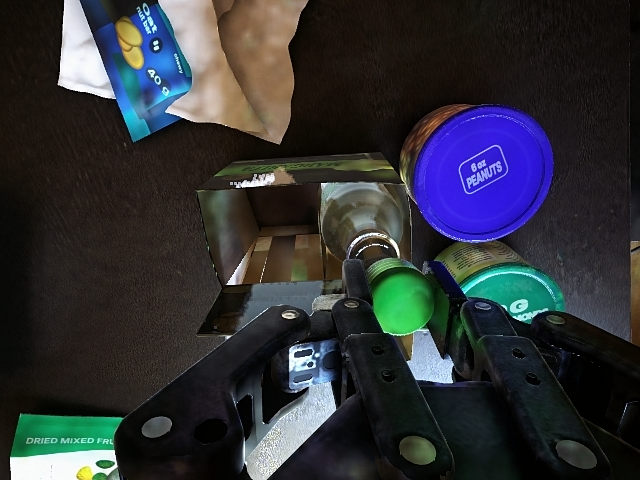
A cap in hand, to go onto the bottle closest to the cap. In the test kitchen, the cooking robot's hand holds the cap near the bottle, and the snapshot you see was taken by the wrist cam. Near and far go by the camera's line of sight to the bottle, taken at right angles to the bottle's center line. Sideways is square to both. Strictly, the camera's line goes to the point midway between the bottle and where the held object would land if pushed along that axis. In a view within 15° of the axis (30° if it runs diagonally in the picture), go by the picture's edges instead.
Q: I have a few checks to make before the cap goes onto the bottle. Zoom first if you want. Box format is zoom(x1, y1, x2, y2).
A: zoom(300, 220, 430, 350)
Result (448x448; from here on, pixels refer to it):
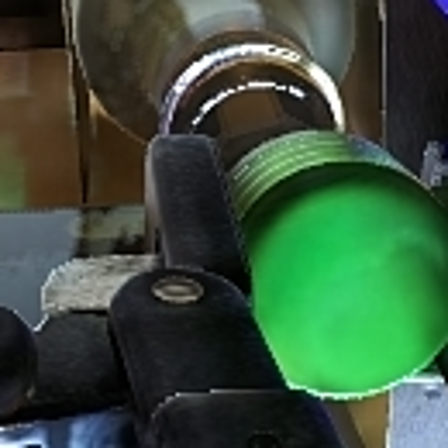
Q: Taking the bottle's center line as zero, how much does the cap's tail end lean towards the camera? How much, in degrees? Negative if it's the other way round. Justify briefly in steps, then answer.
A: If it were straight, the cap would be seen about 28° from end-on
It's seen about 17° from end-on
Its tail end leans 28 - 17 = 11° nearer to the camera, so its leading end points further from the camera
Answer: 11
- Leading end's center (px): [315, 239]
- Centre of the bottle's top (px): [271, 189]
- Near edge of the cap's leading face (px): [276, 137]
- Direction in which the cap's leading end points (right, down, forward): [-0.01, -0.13, 0.99]
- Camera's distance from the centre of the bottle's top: 18.6 cm
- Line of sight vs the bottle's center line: 26°
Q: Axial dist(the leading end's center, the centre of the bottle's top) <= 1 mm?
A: No
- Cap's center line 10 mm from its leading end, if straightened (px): [331, 281]
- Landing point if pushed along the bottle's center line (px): [292, 181]
